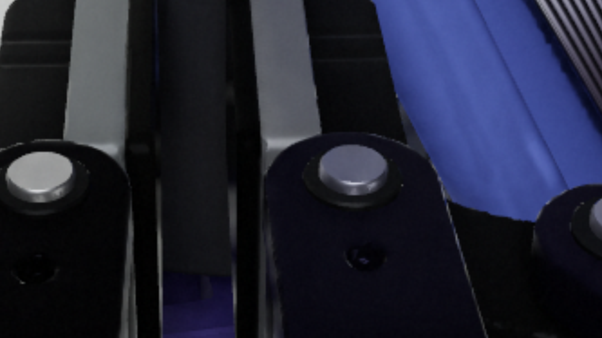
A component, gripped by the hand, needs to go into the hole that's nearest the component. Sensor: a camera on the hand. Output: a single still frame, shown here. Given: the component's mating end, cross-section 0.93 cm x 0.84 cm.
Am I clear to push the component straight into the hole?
Not yet. Twist the component 20° counterclockwise, as seen from its tail end. Move the component 5.1 mm left. Then slide it straight in.

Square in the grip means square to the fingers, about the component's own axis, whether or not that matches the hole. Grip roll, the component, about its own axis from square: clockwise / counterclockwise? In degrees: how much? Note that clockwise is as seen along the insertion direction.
Clockwise, 10°

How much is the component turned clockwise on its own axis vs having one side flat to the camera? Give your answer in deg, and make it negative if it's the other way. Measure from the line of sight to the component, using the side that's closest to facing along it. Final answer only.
10
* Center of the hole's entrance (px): [155, 277]
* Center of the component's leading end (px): [202, 253]
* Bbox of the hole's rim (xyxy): [98, 244, 215, 312]
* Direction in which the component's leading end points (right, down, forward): [0.02, 0.87, 0.50]
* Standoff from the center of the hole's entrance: 3.0 mm
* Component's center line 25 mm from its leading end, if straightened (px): [199, 46]
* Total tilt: 1°
